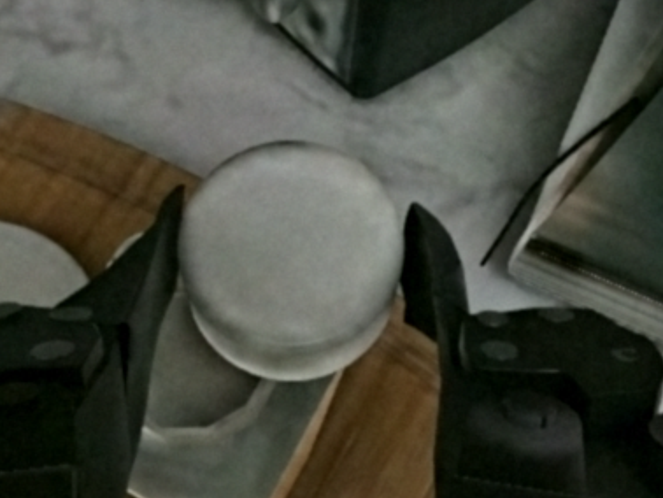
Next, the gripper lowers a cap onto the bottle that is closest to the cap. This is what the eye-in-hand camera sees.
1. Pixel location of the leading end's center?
[292, 279]
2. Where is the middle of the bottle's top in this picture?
[186, 345]
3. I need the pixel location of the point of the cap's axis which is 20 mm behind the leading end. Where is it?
[292, 244]
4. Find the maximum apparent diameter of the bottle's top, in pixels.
184 px
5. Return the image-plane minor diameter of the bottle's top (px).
173 px
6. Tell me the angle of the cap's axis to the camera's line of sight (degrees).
19°
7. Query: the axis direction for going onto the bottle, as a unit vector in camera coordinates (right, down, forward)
[-0.04, 0.31, 0.95]
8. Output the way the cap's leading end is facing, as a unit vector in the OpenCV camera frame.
[-0.03, 0.31, 0.95]
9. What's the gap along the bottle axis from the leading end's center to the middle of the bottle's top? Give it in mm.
3.9 mm
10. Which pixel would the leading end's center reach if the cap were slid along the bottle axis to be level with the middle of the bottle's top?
[292, 285]
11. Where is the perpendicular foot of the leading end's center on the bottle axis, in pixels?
[184, 341]
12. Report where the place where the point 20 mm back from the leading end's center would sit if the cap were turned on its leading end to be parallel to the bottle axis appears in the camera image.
[294, 245]
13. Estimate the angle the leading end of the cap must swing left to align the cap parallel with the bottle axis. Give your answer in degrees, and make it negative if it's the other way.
1
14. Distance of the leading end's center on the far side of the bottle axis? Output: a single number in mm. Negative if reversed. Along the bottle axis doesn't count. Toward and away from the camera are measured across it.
9.2
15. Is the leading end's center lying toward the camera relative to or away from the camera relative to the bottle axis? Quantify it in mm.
Away, 9.2 mm
